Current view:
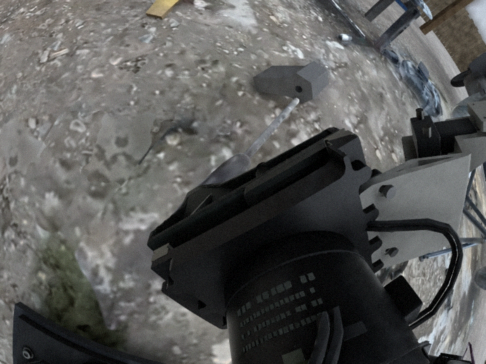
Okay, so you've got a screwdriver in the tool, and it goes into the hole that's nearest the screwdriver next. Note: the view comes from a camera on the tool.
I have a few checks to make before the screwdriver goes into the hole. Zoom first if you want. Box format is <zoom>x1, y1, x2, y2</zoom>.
<zoom>240, 40, 340, 140</zoom>
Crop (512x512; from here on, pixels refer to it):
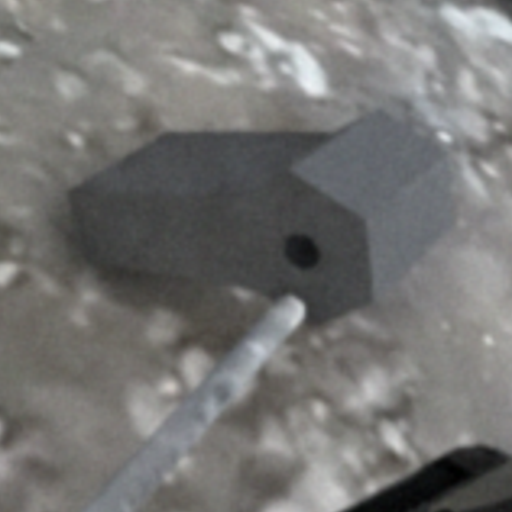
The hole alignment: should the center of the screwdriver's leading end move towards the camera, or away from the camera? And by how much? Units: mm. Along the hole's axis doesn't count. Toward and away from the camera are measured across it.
8.6 mm towards
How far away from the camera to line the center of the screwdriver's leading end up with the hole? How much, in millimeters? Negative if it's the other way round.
-8.6
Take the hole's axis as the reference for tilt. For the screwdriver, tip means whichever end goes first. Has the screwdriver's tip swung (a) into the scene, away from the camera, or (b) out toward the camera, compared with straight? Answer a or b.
a
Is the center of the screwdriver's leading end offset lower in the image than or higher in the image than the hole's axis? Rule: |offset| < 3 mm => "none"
Lower
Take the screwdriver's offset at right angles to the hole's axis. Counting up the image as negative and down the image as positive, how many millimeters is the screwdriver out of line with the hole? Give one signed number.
+9.8 mm
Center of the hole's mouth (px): (301, 251)
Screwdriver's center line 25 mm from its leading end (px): (254, 347)
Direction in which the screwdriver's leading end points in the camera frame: [0.54, -0.66, 0.53]
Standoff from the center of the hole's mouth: 9.9 mm
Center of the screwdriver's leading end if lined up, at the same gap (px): (284, 266)
